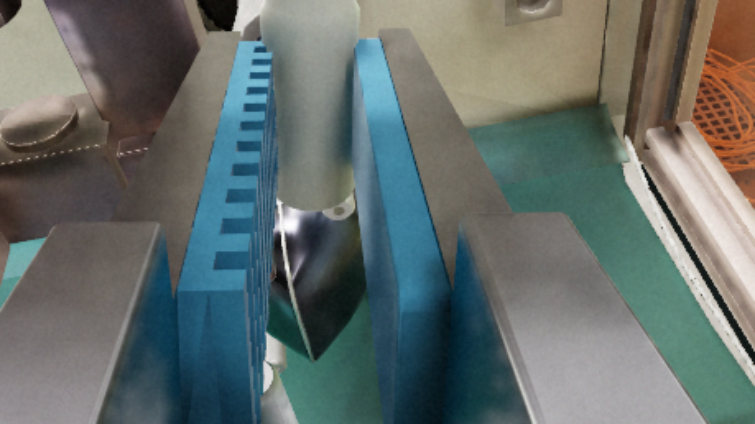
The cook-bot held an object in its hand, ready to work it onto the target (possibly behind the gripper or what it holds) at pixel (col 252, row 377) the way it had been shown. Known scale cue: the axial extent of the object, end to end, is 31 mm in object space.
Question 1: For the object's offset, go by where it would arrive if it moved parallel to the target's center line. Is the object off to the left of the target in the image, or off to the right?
It's off to the right.
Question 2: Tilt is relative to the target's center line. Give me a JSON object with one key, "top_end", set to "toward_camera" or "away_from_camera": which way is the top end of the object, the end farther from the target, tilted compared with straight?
{"top_end": "away_from_camera"}
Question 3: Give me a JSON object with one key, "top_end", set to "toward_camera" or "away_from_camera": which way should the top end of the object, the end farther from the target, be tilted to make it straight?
{"top_end": "toward_camera"}
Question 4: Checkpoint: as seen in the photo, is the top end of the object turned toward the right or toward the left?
right
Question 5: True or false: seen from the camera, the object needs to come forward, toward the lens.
True
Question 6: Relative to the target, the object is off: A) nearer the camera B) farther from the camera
B
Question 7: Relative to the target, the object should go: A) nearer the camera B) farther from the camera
A
